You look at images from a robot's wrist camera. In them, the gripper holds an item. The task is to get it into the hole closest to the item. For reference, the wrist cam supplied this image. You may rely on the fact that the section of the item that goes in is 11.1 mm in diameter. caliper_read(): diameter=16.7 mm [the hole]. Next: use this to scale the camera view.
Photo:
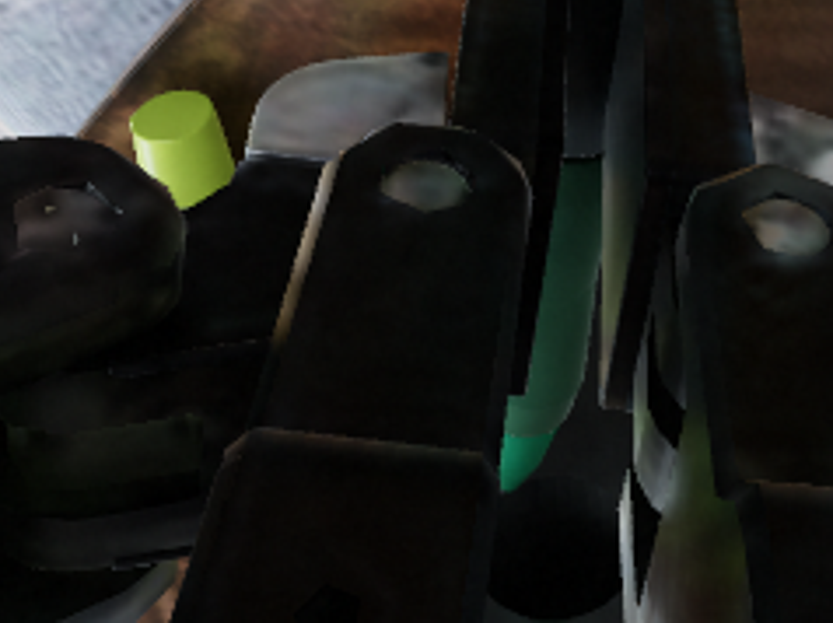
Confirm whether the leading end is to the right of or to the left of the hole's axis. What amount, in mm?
4 mm left
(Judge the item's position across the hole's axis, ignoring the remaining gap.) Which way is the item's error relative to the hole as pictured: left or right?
Left
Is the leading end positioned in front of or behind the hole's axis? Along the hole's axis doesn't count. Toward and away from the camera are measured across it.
behind
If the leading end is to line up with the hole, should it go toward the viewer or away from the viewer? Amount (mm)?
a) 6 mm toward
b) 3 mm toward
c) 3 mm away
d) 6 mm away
a
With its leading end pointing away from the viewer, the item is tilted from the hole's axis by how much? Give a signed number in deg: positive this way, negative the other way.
-1
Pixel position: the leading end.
(508, 484)
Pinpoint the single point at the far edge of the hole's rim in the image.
(549, 476)
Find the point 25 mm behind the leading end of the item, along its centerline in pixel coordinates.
(537, 303)
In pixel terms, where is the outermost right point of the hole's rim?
(638, 537)
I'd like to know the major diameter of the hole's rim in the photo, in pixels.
168
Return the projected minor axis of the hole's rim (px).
143
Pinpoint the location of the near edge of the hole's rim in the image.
(560, 620)
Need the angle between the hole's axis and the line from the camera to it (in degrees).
37
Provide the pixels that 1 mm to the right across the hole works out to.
10.1
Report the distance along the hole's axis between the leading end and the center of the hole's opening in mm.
2 mm
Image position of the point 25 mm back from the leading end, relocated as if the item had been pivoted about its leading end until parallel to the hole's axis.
(494, 308)
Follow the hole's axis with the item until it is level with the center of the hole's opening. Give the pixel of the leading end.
(509, 499)
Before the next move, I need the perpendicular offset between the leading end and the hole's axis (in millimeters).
7
